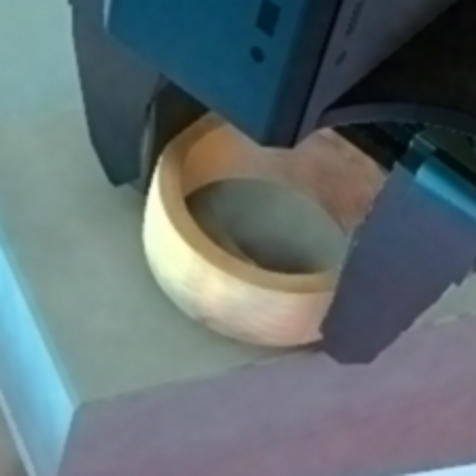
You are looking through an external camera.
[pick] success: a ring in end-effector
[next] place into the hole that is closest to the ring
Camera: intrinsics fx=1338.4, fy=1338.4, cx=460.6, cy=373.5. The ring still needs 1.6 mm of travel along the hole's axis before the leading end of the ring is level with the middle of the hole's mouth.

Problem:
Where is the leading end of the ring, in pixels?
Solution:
(261, 250)

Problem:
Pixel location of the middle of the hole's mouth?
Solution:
(322, 204)

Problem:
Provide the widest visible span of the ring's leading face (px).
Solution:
237 px

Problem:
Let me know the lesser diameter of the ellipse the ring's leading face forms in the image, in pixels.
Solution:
177 px

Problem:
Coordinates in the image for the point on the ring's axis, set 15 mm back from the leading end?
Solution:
(281, 194)

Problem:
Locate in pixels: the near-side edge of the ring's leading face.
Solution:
(224, 336)

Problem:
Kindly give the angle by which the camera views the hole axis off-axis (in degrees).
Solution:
46°

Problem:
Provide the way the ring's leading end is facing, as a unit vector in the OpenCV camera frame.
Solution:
[-0.33, 0.54, 0.77]

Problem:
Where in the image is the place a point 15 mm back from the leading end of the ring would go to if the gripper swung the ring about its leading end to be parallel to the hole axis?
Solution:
(284, 192)

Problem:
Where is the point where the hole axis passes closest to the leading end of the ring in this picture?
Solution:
(325, 198)

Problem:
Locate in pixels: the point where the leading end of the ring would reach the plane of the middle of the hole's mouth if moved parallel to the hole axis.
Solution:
(258, 256)

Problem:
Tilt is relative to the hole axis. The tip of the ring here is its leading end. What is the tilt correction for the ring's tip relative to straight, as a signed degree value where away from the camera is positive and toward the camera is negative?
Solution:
-3°

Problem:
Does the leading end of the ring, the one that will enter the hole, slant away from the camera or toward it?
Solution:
away

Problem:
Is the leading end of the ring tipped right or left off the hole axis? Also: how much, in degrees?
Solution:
Right, 1°

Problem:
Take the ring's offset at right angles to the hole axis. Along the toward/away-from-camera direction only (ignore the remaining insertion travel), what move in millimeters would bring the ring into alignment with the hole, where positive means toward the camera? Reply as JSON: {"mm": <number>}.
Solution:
{"mm": -18}

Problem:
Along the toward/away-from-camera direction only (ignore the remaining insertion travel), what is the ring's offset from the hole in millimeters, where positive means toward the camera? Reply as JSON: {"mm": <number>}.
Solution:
{"mm": 18}

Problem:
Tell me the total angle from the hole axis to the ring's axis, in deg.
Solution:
3°
